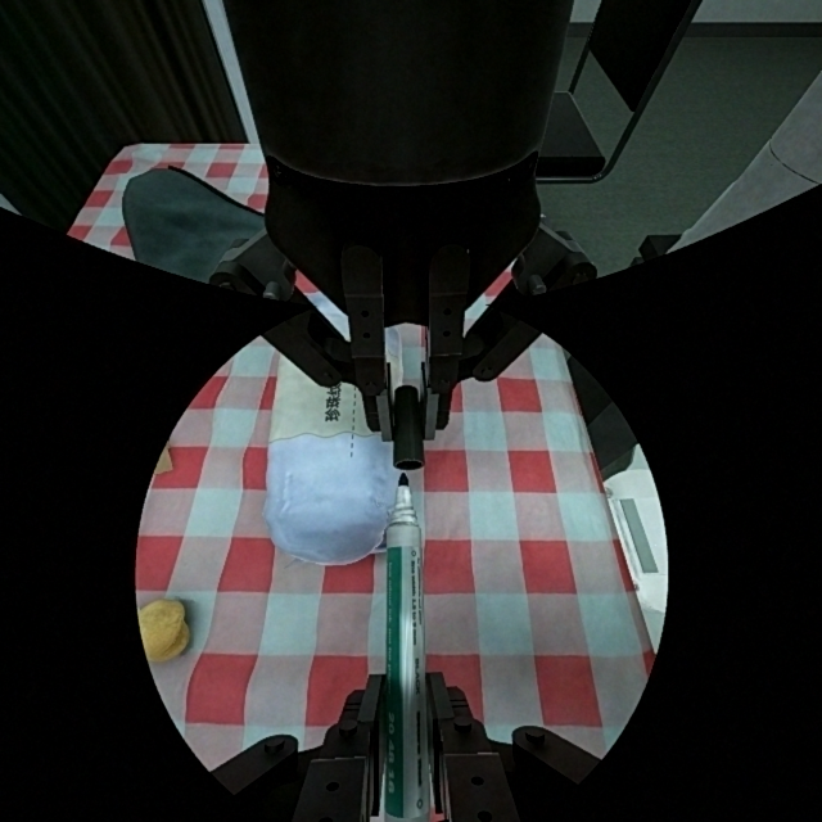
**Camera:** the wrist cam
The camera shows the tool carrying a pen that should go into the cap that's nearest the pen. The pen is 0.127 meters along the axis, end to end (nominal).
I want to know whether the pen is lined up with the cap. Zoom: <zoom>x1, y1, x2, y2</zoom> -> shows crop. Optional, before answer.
<zoom>350, 410, 480, 540</zoom>
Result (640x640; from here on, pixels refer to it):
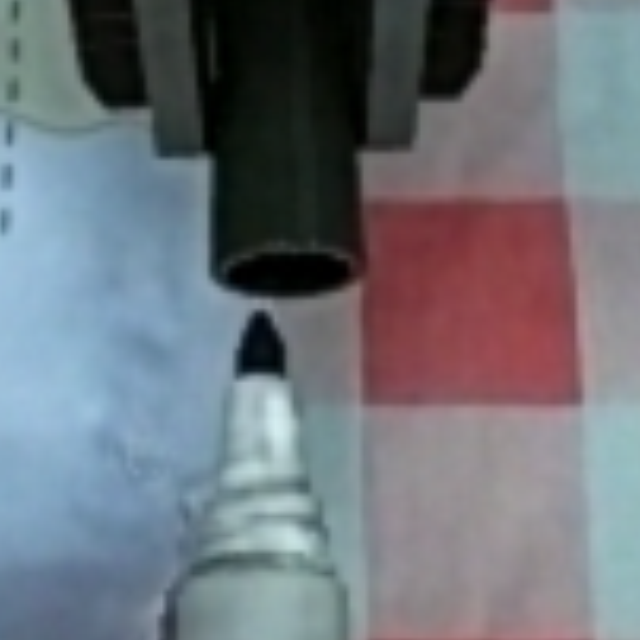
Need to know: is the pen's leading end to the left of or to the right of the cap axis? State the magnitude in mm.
left, 3.1 mm
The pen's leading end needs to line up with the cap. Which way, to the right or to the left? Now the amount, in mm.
right, 3.1 mm
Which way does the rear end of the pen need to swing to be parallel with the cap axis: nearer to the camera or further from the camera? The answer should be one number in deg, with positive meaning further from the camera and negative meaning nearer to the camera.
0
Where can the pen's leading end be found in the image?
(260, 312)
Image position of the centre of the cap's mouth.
(289, 273)
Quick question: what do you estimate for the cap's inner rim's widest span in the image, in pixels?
125 px
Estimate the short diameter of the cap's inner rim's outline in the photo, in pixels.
43 px
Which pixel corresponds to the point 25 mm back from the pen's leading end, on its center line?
(264, 568)
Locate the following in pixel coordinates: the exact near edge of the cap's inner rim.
(289, 251)
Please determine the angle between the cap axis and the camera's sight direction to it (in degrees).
70°
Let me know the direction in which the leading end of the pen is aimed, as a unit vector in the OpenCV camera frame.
[-0.02, -0.88, 0.48]
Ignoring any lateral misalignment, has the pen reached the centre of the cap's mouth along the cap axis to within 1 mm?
no
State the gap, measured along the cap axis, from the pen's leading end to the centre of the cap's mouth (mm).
3.9 mm
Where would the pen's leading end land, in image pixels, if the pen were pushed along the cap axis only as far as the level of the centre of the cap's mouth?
(259, 274)
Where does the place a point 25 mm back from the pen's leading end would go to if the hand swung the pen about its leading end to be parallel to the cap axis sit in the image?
(269, 568)
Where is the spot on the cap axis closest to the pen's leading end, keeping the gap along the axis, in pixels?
(291, 310)
